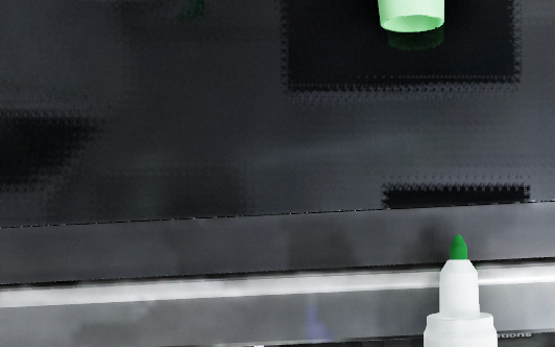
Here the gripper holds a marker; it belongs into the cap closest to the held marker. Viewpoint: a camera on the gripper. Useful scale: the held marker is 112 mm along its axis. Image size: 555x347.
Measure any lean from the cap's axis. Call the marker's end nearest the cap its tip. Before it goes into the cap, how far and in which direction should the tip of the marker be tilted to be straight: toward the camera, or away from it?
10.5° toward the camera
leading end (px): (457, 235)
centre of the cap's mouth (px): (412, 23)
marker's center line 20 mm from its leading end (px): (459, 319)
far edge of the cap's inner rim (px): (413, 31)
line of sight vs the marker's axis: 88.1°
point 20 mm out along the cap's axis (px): (417, 104)
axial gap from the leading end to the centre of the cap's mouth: 52.7 mm
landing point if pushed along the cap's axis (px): (445, 23)
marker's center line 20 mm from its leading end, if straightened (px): (462, 316)
